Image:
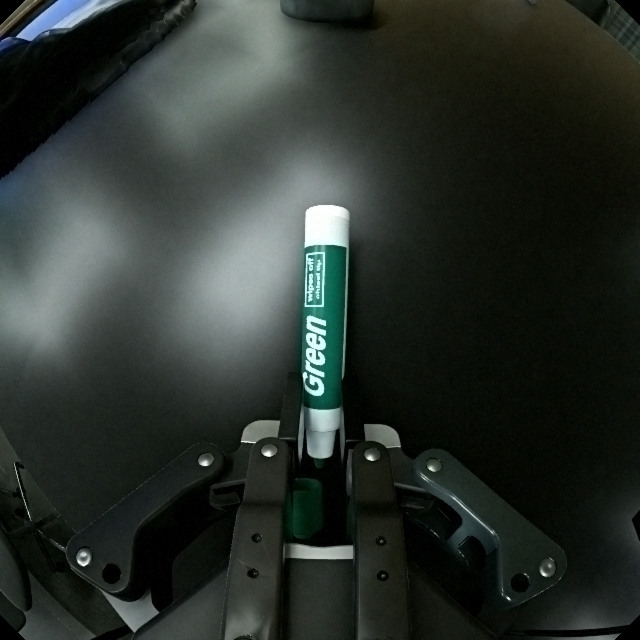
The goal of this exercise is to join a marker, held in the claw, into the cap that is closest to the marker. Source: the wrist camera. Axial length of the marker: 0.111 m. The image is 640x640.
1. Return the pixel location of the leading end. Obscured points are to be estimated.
[319, 467]
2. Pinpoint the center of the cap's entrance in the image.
[303, 484]
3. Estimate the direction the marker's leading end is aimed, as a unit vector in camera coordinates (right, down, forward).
[-0.03, 1.00, 0.01]
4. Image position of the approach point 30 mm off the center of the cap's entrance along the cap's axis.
[299, 420]
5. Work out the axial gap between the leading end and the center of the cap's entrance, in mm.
7.0 mm
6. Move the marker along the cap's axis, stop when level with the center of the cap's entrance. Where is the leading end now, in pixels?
[320, 480]
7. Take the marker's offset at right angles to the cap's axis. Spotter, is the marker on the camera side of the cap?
No
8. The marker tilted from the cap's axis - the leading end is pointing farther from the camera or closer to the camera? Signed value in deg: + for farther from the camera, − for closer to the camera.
8
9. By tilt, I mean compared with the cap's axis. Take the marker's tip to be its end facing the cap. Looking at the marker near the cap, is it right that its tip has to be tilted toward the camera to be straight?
Yes
